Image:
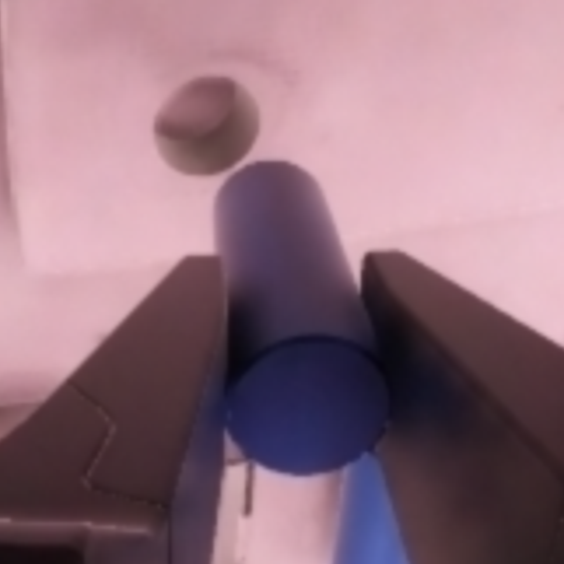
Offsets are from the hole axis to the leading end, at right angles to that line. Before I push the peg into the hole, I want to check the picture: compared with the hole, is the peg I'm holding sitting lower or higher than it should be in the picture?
lower
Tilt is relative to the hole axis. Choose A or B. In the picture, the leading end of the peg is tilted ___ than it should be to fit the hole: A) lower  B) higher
A
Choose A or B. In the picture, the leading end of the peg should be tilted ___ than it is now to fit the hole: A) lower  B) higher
B
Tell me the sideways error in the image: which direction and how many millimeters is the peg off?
Right, 2.3 mm
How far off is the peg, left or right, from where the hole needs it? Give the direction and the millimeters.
2.3 mm right
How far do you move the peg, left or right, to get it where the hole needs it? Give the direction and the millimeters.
2.3 mm left
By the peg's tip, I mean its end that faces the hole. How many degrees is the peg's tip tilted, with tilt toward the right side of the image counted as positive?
14.1°
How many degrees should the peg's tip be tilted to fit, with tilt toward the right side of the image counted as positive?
-14.1°
